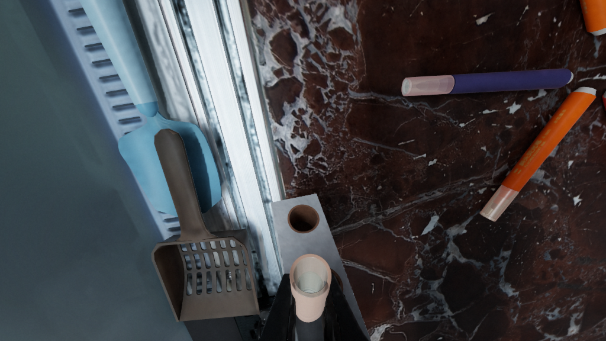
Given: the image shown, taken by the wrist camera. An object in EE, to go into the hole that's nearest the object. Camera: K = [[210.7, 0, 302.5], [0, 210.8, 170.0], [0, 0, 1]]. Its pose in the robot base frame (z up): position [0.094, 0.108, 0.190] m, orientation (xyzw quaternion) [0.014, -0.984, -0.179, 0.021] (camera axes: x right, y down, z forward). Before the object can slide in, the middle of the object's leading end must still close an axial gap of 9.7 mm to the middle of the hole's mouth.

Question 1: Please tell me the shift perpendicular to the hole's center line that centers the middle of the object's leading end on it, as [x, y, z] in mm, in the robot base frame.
[-8.5, -4.4, -7.9]
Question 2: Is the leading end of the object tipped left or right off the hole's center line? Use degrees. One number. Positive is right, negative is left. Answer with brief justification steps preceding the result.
Leading end at [309, 303]
30 mm back along its center line: [310, 280]
If it were straight, that would be at [314, 288]
The difference has a component of 4.3 px left
At about 2.81 px/mm, that's 4.3 / 2.81 = 1.5 mm
Its rear end leans asin(1.5 / 30) = 3° that way, so its leading end points right
Final answer: +3
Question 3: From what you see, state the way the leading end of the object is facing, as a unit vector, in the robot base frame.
[-0.05, 0.92, -0.39]
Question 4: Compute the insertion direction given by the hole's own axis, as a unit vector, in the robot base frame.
[0.00, 0.88, -0.48]
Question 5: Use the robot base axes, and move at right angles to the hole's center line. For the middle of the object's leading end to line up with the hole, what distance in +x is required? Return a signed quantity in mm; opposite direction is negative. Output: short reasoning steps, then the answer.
Move right ≈ 8.4 mm, along [-1.00, 0.01, 0.02]
Move down in the image ≈ -9.2 mm, along [0.02, 0.48, 0.88]
x: 8.4 × -1.0 + -9.2 × 0.02 = -8.6 mm
Final answer: -8.6
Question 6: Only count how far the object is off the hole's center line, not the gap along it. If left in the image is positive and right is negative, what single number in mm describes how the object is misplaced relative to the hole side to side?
+8.4 mm
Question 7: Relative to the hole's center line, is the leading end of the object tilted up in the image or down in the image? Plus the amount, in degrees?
Down, 5°
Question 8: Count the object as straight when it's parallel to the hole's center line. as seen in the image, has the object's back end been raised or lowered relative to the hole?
it's been raised.
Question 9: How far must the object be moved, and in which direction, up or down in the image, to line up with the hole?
9.2 mm up
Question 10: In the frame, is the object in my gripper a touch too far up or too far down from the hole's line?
down
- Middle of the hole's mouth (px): [323, 286]
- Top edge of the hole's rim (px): [322, 268]
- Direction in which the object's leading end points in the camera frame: [0.01, 0.72, 0.69]
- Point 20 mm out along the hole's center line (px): [328, 276]
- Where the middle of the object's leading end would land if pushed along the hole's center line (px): [307, 307]
